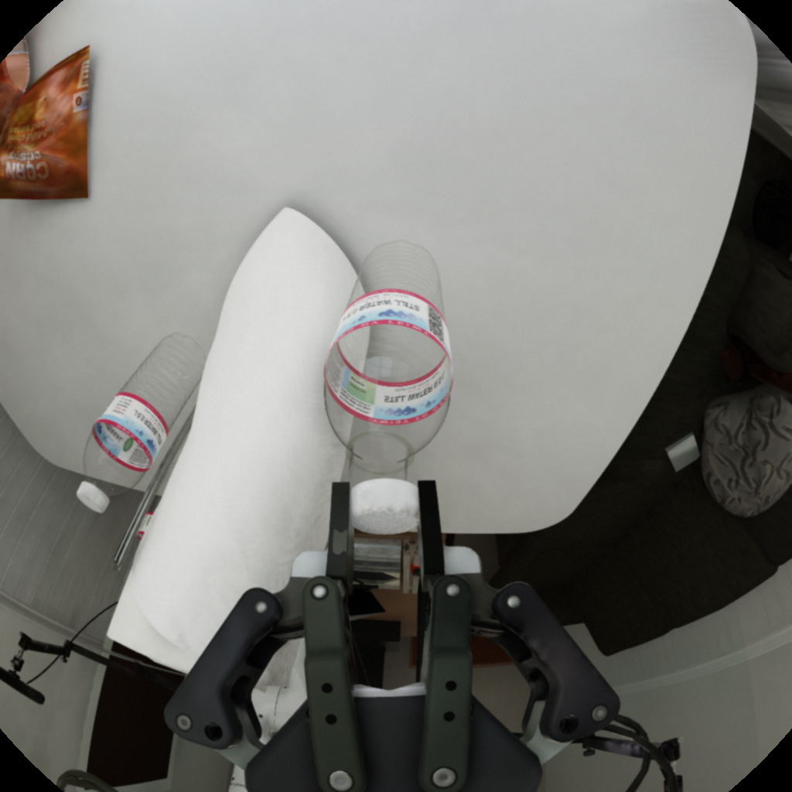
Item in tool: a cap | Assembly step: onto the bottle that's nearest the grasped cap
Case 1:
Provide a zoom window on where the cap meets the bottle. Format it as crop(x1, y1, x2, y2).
crop(330, 420, 460, 550)
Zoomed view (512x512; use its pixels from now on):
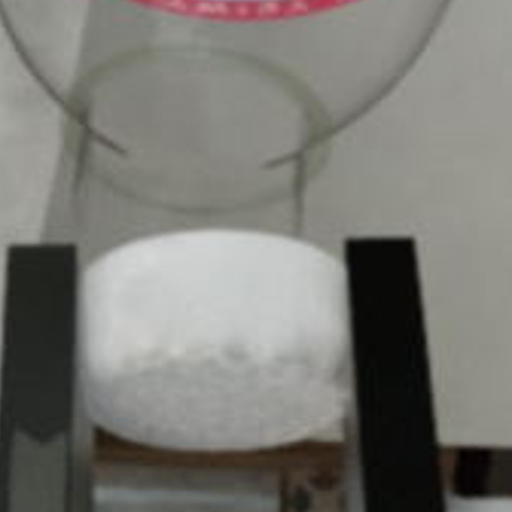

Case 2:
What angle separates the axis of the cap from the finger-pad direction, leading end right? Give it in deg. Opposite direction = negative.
0

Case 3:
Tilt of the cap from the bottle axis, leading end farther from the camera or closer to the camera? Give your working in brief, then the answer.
If it were straight, the cap would be seen about 58° from end-on
It's seen about 63° from end-on
Its back end leans 63 - 58 = 5° farther from the camera, so its leading end points closer to the camera
So: Closer

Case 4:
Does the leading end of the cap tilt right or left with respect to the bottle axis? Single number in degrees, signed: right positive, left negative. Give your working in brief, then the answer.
Leading end at (216, 297)
10 mm back along its center line: (217, 389)
If it were straight, that would be at (208, 385)
The difference has a component of 9.4 px right
At about 10.57 px/mm, that's 9.4 / 10.57 = 0.9 mm
Its back end leans asin(0.9 / 10) = 5° that way, so its leading end points left
So: -5

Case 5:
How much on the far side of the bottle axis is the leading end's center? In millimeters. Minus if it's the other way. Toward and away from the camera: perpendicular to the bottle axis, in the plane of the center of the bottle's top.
6.6

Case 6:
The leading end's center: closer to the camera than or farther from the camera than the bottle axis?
Farther

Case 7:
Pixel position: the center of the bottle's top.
(185, 220)

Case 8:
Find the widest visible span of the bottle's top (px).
230 px

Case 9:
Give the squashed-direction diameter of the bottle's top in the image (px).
130 px

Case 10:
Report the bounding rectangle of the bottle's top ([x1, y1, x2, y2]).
[72, 149, 301, 282]

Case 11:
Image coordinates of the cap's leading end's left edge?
(72, 293)

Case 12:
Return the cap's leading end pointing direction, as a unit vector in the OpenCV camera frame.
[-0.03, -0.74, 0.68]

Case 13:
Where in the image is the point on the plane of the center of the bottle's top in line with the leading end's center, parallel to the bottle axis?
(219, 260)
